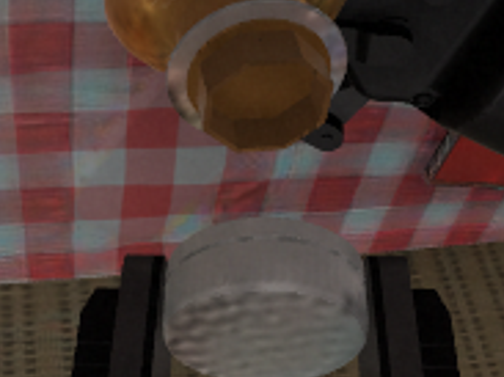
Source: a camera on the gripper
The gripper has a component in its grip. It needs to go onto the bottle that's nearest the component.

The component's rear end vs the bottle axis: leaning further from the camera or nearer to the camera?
Nearer
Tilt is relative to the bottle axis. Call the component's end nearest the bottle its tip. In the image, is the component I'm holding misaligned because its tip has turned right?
Yes
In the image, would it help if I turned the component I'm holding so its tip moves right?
No
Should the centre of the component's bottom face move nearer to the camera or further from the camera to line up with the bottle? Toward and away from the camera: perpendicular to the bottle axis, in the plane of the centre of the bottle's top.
Further
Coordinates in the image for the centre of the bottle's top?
(268, 108)
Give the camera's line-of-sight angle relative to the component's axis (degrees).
57°
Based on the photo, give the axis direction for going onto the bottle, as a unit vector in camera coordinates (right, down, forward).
[-0.19, -0.80, 0.57]
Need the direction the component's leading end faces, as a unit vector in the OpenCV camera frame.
[0.00, -0.80, 0.59]
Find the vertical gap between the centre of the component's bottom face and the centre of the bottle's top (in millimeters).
44.7 mm
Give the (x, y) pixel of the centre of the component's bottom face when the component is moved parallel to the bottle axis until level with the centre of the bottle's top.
(223, 103)
